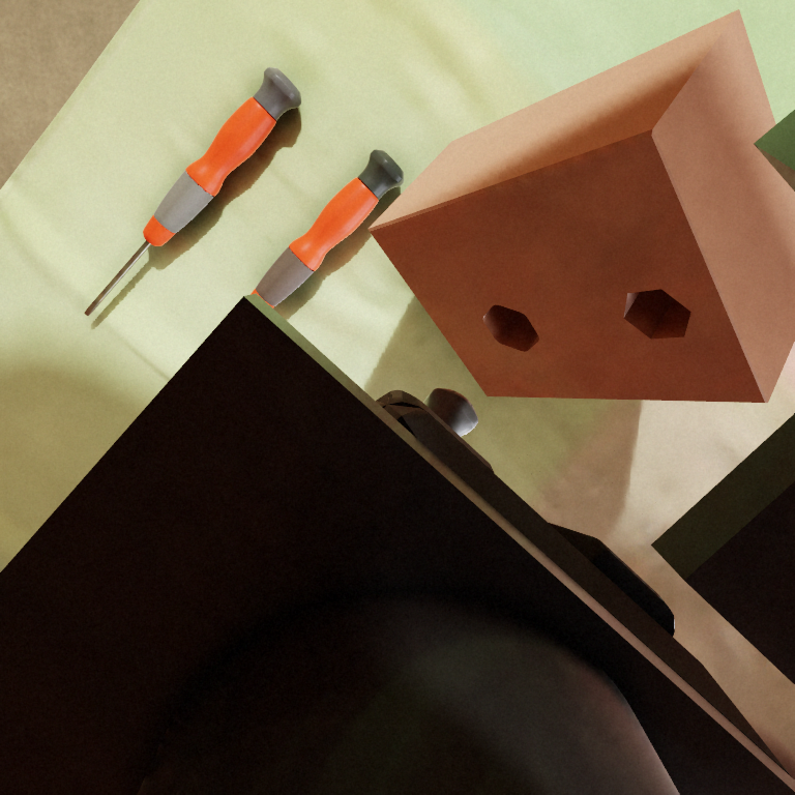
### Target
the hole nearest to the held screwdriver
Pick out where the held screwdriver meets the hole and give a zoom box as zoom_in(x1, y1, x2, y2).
zoom_in(400, 280, 600, 480)
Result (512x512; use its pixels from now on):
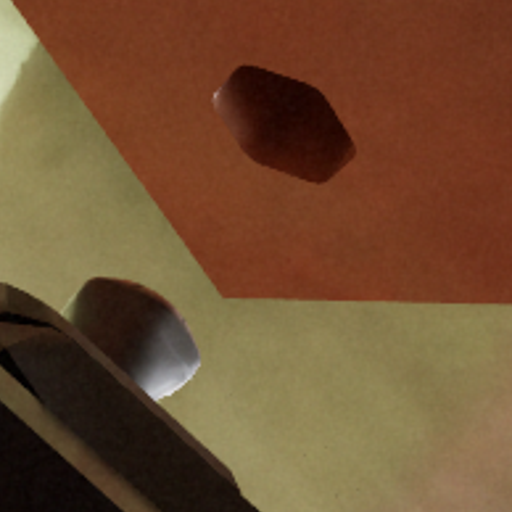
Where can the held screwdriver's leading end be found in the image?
(146, 313)
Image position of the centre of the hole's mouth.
(282, 125)
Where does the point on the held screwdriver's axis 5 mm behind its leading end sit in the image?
(124, 345)
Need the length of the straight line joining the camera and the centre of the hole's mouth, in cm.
19.0 cm
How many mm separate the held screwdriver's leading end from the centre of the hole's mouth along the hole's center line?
28.1 mm
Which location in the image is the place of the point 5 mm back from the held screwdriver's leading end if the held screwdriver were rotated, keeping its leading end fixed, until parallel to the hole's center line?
(124, 345)
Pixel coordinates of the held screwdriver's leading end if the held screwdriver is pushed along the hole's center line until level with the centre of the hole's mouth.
(266, 147)
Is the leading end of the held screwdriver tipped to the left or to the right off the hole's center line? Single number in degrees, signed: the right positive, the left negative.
-0.4
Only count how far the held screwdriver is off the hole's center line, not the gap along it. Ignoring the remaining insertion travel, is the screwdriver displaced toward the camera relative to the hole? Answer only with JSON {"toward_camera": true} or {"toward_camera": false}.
{"toward_camera": false}
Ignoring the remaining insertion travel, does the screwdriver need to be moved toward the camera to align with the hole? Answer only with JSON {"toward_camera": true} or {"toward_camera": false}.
{"toward_camera": true}
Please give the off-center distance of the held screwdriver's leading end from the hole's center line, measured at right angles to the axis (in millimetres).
5.5 mm
